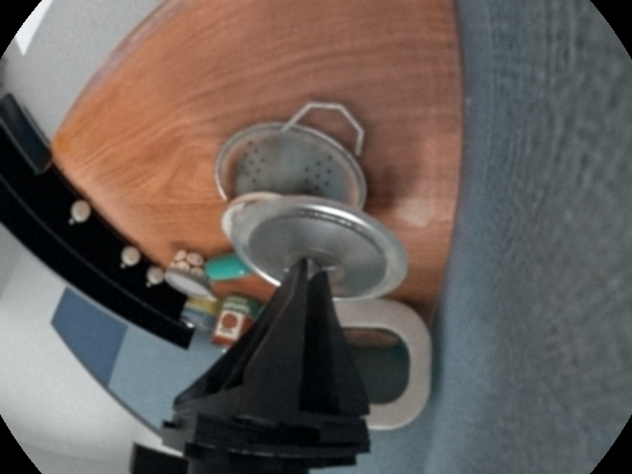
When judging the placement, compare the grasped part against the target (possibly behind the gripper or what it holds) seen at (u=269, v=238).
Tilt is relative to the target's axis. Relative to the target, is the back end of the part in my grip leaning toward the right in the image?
No

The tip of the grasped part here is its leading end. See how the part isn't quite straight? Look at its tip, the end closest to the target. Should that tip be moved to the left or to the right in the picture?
Left

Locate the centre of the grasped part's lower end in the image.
(315, 261)

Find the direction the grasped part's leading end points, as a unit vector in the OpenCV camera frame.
[0.21, -0.79, 0.58]

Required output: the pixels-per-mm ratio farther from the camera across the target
0.9

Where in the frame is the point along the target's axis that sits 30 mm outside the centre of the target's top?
(254, 283)

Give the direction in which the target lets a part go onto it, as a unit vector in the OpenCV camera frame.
[0.17, -0.79, 0.58]

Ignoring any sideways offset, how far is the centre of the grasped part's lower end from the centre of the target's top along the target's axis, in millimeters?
7.3 mm

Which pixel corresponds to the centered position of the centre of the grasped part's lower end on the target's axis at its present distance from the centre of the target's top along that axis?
(266, 248)

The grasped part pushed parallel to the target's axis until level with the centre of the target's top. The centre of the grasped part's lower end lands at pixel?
(318, 251)

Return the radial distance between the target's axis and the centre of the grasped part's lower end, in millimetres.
29.2
